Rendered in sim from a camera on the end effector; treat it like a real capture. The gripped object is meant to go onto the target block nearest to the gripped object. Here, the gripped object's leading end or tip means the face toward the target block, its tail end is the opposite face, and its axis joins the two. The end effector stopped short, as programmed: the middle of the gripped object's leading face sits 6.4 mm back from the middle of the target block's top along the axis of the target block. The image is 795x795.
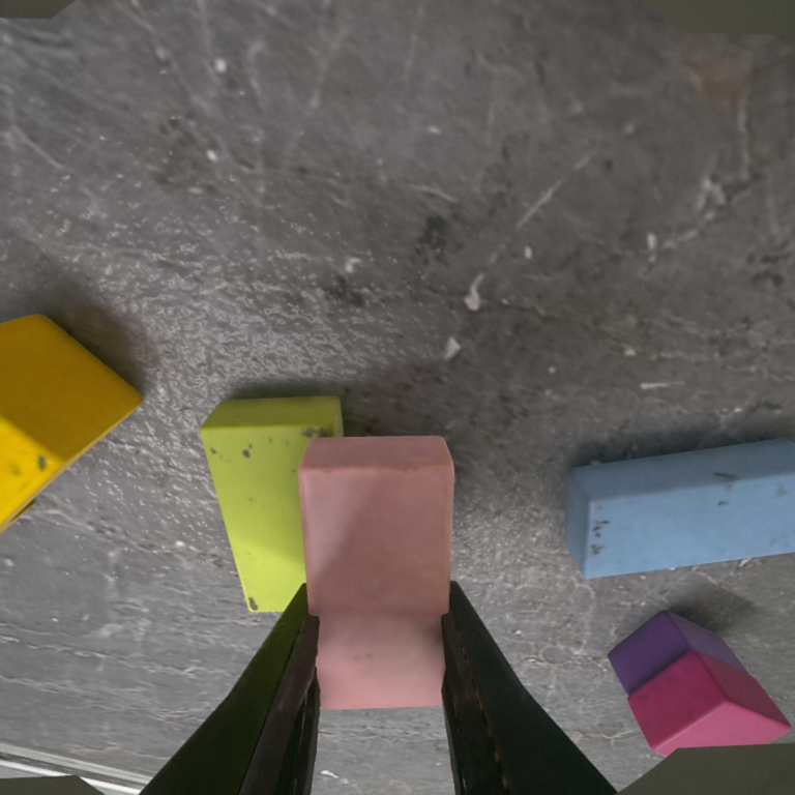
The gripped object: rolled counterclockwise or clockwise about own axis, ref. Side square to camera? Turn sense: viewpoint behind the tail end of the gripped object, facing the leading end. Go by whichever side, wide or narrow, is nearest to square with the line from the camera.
counterclockwise
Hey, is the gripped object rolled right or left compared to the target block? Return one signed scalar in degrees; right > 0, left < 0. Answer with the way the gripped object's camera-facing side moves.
+2
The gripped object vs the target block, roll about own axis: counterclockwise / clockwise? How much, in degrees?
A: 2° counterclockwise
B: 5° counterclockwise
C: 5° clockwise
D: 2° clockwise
D
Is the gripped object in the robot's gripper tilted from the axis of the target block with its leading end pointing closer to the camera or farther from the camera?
farther
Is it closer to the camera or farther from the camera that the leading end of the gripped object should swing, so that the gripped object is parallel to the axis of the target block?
closer
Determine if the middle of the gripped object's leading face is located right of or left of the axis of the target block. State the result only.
right
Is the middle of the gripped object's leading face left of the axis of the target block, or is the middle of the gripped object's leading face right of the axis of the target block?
right
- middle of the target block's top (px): (284, 531)
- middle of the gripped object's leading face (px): (379, 552)
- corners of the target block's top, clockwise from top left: (194, 428), (332, 422), (353, 610), (247, 615)
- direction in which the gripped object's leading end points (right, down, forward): [-0.03, -0.29, 0.96]
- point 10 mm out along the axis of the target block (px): (274, 563)
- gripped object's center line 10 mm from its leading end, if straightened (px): (379, 587)
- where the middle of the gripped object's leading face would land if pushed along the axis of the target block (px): (379, 532)
